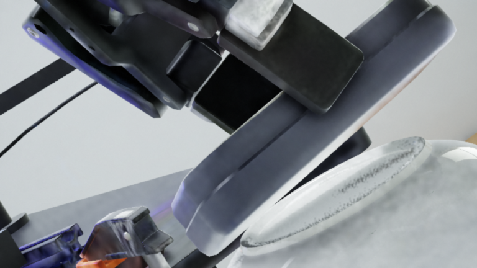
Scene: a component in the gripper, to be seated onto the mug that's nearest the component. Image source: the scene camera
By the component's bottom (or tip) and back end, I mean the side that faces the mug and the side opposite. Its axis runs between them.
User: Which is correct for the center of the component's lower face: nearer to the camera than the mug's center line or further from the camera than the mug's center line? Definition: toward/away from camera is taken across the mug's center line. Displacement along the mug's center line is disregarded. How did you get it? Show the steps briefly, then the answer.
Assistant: Bottom at (333, 147), mug at (331, 190)
Gap along the axis ≈ 13.1 mm
Pushed straight on, it lands at (353, 184)
Its miss has a component of 5.1 px nearer to the camera
Scale that way ≈ 0.65 px/mm
Offset = 5.1 / 0.65 = 7.8 mm
Answer: Nearer

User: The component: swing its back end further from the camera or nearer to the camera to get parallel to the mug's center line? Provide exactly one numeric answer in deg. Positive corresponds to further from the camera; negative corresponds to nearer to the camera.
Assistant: -12

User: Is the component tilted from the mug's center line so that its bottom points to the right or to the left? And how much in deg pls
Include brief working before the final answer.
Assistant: Bottom at (333, 147)
20 mm back along its center line: (289, 99)
If it were straight, that would be at (301, 91)
The difference has a component of 14.3 px to the left
At about 3.26 px/mm, that's 14.3 / 3.26 = 4.4 mm
Its back end leans asin(4.4 / 20) = 13° that way, so its bottom points to the right
Answer: 13° right

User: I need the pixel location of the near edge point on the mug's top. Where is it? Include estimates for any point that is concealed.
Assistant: (342, 211)

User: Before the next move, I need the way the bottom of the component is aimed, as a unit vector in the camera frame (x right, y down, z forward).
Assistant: [0.67, 0.74, -0.09]
